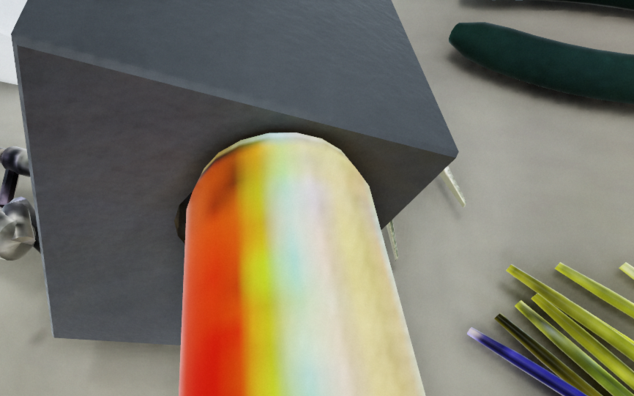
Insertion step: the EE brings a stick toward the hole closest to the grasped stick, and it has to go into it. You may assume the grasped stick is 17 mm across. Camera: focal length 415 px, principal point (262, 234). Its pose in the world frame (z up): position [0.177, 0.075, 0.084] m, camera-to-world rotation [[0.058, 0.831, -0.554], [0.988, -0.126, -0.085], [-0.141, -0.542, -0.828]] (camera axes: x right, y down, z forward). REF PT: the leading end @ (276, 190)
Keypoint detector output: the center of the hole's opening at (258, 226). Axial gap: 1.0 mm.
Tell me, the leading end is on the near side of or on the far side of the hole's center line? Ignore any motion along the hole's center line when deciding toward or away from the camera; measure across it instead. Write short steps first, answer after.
Leading end at (276, 190), hole at (258, 226)
Gap along the axis ≈ 1.0 mm
Pushed straight in, it lands at (275, 183)
Its miss has a component of 41.4 px to the near side
Scale that way ≈ 5.72 px/mm
Offset = 41.4 / 5.72 = 7.2 mm
Final answer: Near side
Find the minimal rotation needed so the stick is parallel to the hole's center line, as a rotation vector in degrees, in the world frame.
[0, 0, 0]
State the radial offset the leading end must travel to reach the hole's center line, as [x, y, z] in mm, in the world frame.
[0.0, -2.8, -7.0]
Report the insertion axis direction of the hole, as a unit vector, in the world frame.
[-1.00, 0.00, 0.00]
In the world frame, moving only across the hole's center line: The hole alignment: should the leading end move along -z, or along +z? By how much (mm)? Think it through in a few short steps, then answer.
Move right ≈ -2.2 mm, along [0.00, 1.00, -0.08]
Move to the far side ≈ 7.2 mm, along [0.00, -0.08, -1.00]
z: -2.2 × -0.08 + 7.2 × -1.0 = -7.0 mm
Final answer: -z, 7.0 mm
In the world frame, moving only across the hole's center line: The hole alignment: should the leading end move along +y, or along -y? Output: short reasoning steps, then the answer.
Move right ≈ -2.2 mm, along [0.00, 1.00, -0.08]
Move to the far side ≈ 7.2 mm, along [0.00, -0.08, -1.00]
y: -2.2 × 1.0 + 7.2 × -0.08 = -2.8 mm
Final answer: -y
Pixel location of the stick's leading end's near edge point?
(273, 127)
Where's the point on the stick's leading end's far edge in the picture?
(278, 235)
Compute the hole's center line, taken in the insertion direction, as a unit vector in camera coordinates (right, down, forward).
[-0.06, -0.83, 0.55]
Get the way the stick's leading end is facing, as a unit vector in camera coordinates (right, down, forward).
[-0.07, -0.83, 0.55]
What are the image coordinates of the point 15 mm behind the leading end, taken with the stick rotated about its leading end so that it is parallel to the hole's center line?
(291, 339)
